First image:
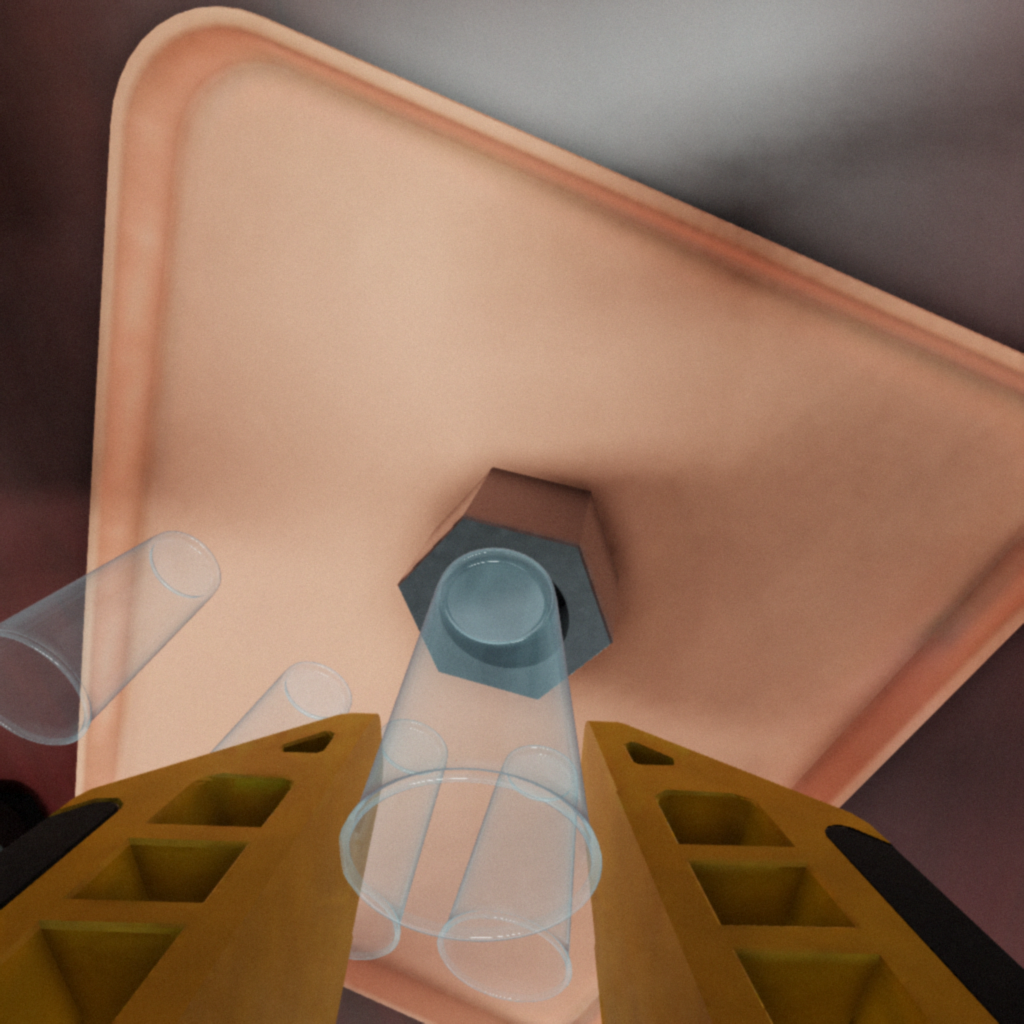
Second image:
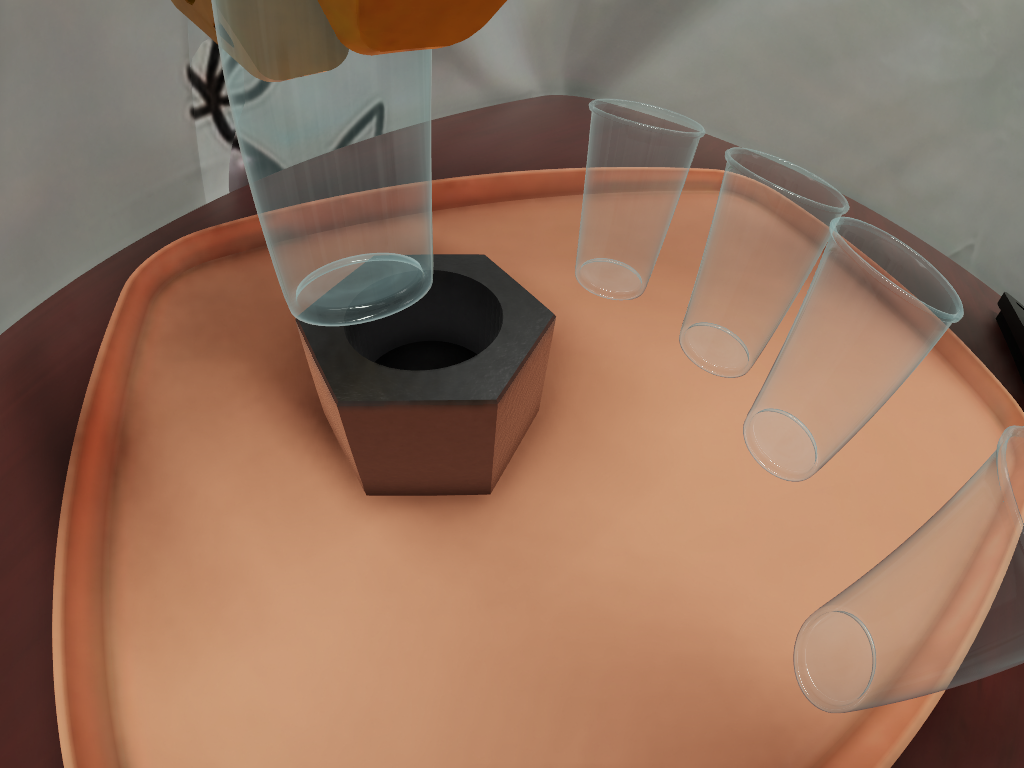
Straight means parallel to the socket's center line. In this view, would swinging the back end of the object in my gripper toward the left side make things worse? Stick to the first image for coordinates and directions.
No
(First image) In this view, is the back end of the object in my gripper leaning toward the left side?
No
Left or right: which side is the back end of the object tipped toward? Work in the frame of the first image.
Right
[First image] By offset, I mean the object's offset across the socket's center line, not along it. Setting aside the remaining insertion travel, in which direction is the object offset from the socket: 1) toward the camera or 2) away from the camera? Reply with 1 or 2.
1
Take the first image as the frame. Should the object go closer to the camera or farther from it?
Farther
